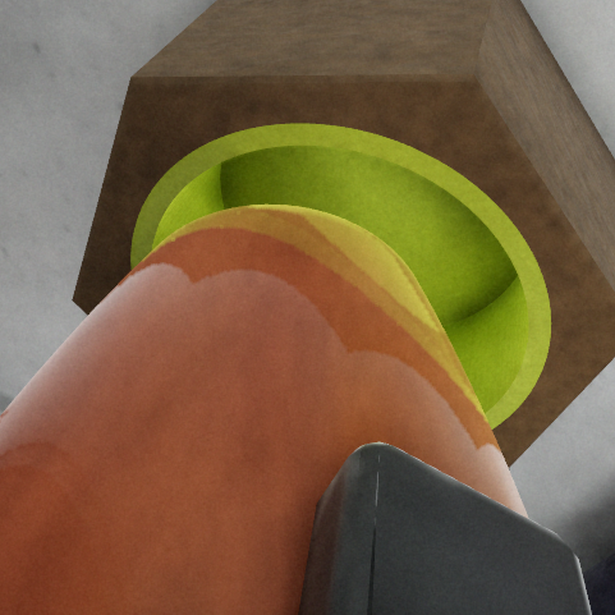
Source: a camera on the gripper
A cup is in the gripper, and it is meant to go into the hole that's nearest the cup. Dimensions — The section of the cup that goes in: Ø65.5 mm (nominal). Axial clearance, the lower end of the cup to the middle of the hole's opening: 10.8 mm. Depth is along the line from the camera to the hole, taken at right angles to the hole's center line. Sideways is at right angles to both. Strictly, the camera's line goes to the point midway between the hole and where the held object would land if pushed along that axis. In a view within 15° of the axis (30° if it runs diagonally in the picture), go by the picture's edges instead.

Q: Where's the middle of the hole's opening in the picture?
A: (333, 316)

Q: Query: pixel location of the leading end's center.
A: (281, 325)

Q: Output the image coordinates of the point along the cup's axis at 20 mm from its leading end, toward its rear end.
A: (268, 416)

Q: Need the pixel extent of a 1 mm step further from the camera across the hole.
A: 4.0

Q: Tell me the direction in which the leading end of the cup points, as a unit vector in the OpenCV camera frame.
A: [-0.02, -0.59, 0.81]

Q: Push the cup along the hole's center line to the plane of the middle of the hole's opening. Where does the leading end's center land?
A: (299, 285)

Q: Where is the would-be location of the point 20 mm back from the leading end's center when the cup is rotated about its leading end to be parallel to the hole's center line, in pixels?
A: (240, 414)

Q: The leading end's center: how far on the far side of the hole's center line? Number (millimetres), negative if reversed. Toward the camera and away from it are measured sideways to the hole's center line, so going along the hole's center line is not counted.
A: -3.9

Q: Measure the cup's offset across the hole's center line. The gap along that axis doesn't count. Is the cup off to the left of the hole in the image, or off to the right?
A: It's off to the left.

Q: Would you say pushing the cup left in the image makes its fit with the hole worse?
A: Yes

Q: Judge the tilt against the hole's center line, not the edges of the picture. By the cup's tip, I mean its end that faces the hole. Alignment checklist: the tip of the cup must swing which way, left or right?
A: right

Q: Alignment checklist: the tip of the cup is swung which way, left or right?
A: left

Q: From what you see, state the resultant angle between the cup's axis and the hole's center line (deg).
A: 11.8°
